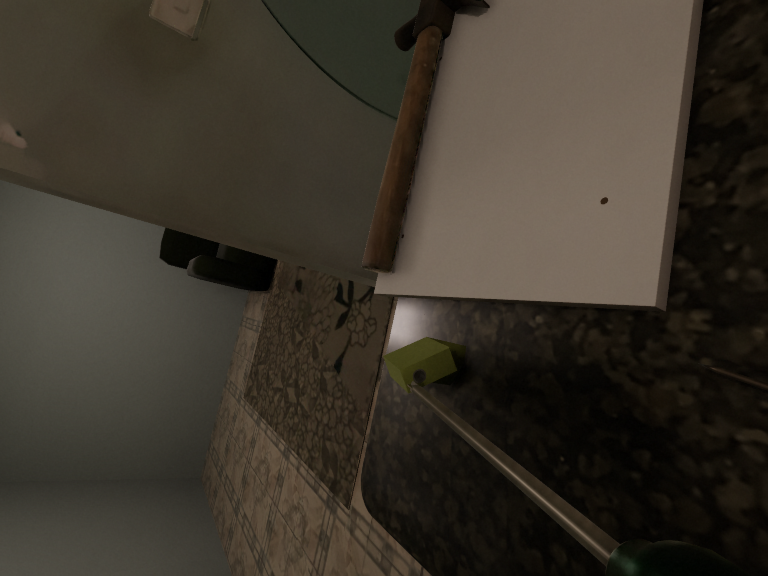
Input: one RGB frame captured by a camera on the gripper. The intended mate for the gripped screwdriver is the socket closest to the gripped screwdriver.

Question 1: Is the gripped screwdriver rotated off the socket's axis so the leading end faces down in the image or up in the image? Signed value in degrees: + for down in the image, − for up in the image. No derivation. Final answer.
1
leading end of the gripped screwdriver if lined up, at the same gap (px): x=424, y=379
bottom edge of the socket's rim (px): x=419, y=381
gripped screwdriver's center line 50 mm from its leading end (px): x=449, y=417
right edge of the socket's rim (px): x=424, y=375
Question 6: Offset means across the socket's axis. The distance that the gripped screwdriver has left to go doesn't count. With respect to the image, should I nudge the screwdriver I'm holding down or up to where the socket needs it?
up
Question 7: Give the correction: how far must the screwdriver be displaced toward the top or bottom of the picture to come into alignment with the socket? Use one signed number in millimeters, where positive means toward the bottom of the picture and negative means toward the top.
-3 mm
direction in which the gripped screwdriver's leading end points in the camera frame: [-0.26, -0.03, 0.96]
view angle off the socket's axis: 26°
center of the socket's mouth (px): x=419, y=376
